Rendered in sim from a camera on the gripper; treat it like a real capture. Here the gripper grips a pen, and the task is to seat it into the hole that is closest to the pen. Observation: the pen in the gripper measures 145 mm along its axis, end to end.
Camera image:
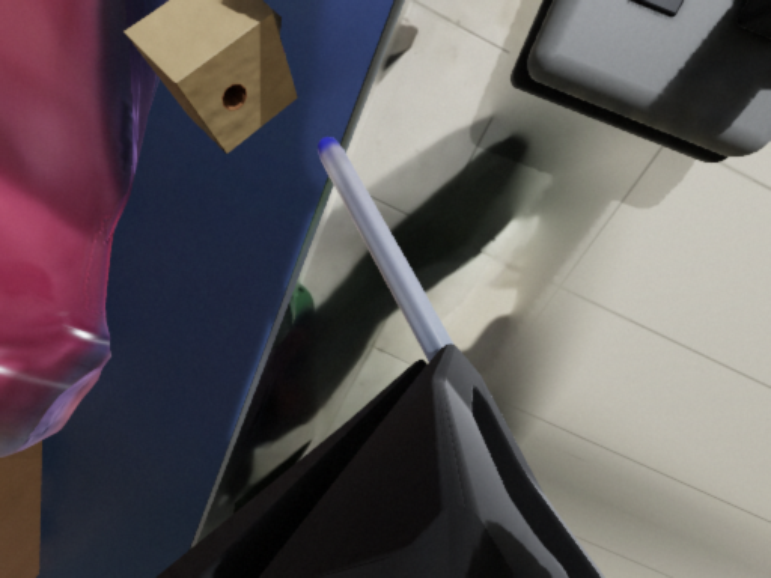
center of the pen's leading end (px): [325, 142]
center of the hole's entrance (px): [234, 97]
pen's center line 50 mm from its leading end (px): [390, 260]
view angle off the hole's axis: 49°
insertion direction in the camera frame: [-0.70, -0.70, 0.11]
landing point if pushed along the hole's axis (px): [259, 79]
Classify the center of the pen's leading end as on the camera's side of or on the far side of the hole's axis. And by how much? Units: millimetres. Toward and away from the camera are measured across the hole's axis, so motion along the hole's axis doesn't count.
far side, 3.6 mm
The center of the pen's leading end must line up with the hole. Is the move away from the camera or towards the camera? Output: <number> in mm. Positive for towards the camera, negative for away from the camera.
3.6
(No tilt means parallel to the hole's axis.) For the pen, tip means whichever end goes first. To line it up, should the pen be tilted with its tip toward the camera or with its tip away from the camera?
Tilt it 11° with its tip toward the camera.
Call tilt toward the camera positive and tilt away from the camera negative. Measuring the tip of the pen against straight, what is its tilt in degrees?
-11°
